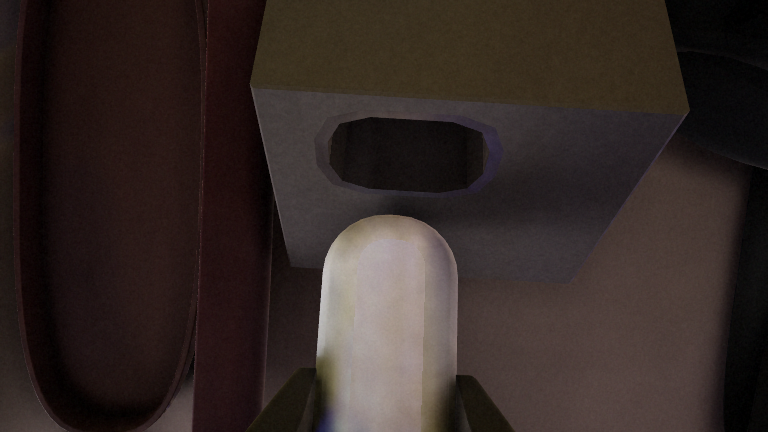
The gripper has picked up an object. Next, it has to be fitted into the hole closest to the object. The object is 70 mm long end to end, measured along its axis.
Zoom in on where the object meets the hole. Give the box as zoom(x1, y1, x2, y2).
zoom(240, 2, 670, 432)
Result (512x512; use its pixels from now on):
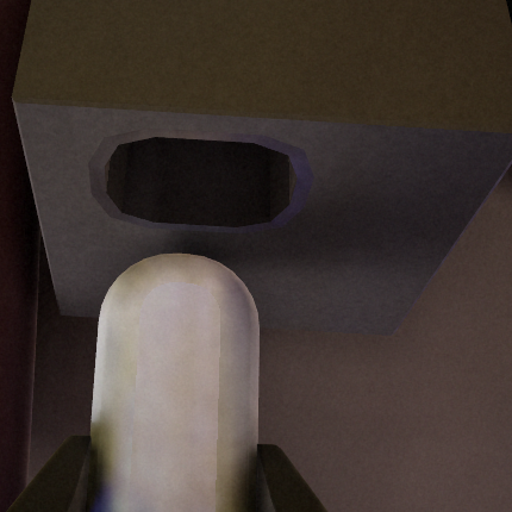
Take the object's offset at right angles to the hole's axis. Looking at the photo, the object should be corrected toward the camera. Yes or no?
Yes
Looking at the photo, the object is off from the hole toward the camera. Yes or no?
No
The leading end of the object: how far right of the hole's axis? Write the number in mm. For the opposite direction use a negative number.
-2.0
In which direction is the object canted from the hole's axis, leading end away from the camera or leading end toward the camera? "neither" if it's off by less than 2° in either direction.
toward
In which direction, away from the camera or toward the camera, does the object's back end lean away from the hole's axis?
away
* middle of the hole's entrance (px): (199, 185)
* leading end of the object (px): (181, 258)
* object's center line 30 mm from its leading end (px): (172, 466)
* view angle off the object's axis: 73°
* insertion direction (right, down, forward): [0.05, -0.87, 0.50]
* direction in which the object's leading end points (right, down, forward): [0.05, -0.96, 0.29]
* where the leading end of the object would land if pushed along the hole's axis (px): (182, 240)
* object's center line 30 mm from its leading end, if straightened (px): (170, 458)
